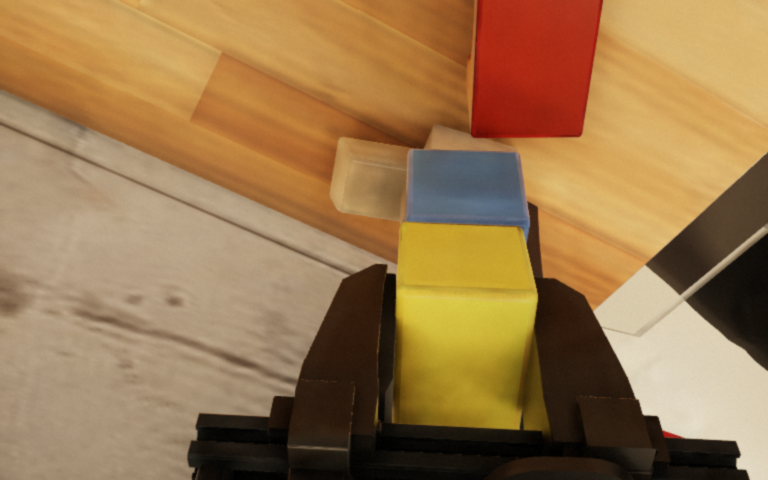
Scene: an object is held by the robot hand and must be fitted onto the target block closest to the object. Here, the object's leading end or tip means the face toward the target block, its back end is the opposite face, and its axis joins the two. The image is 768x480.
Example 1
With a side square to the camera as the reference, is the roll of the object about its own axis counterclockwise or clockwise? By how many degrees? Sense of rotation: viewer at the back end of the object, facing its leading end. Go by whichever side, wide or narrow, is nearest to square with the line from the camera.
clockwise, 6°

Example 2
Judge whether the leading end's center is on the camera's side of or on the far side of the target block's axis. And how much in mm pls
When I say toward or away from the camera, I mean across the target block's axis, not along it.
camera's side, 0.2 mm

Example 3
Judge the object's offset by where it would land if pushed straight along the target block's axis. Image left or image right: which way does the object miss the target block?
Image left

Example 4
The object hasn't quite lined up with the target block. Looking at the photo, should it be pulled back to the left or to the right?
It should be pulled back to the right.

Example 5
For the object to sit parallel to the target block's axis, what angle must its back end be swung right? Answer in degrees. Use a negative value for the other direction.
0

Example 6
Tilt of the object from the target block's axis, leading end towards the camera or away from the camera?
away

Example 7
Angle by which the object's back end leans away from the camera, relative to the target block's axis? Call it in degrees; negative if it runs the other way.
-11
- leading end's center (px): (453, 327)
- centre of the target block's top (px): (459, 311)
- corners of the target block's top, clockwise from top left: (407, 217), (533, 222), (501, 389), (397, 384)
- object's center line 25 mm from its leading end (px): (456, 395)
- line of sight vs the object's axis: 37°
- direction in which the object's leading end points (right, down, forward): [0.04, -0.51, 0.86]
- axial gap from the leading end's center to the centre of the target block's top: 5.5 mm
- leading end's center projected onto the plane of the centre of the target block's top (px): (452, 311)
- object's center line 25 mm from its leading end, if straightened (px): (456, 410)
